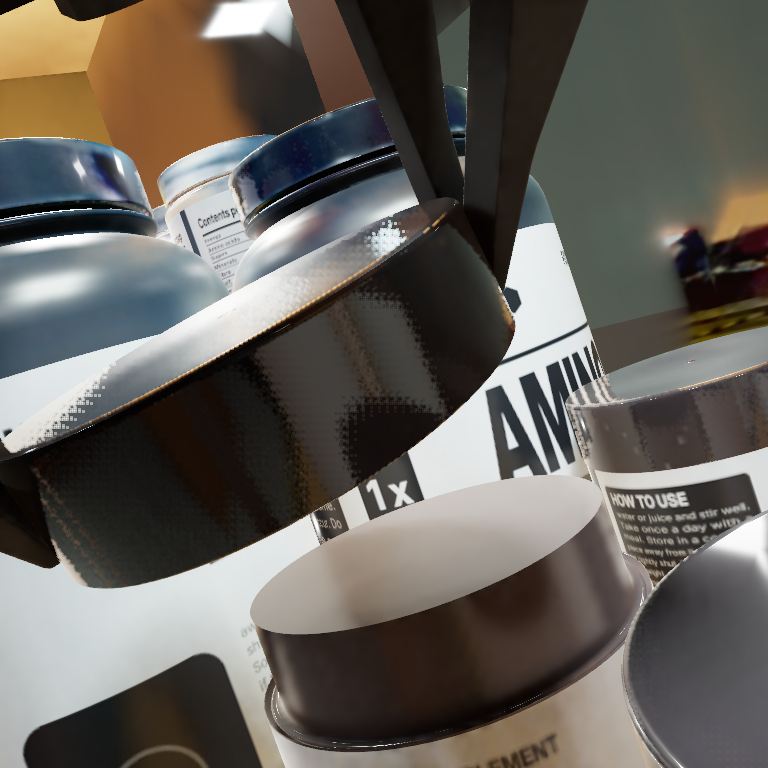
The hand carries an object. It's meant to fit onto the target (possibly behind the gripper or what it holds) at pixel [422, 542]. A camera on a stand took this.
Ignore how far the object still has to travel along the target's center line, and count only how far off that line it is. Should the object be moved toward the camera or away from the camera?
away from the camera
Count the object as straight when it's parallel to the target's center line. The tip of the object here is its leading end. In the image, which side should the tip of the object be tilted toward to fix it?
Left
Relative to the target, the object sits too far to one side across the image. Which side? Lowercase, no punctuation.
left
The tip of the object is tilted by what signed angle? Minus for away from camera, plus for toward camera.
-11°
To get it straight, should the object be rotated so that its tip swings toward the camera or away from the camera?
Toward the camera
